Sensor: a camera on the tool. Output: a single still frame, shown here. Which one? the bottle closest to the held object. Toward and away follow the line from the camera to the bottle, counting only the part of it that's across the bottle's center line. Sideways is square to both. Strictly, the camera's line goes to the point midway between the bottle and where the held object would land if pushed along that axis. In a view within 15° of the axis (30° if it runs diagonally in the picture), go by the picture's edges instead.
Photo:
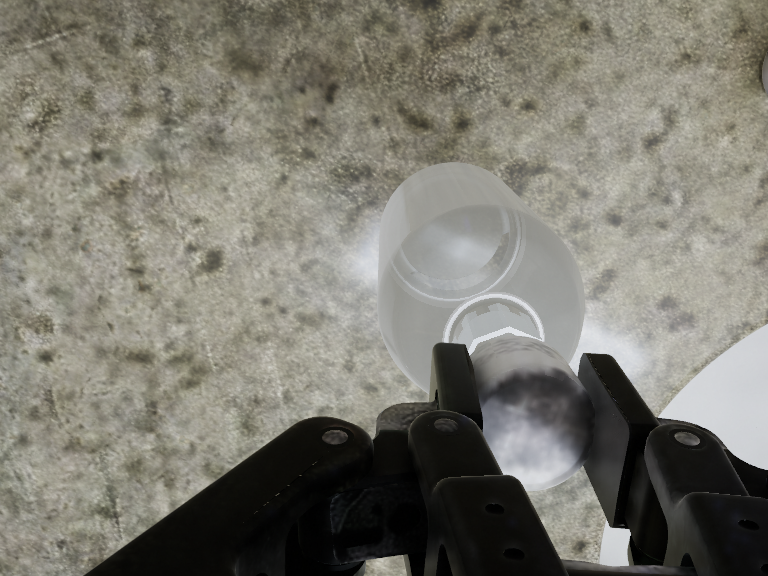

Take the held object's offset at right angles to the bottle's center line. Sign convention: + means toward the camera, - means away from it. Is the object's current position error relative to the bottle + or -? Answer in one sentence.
The error is -.
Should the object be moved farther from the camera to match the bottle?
No
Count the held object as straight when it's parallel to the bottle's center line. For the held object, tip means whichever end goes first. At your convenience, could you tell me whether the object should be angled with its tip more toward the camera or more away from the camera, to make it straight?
Toward
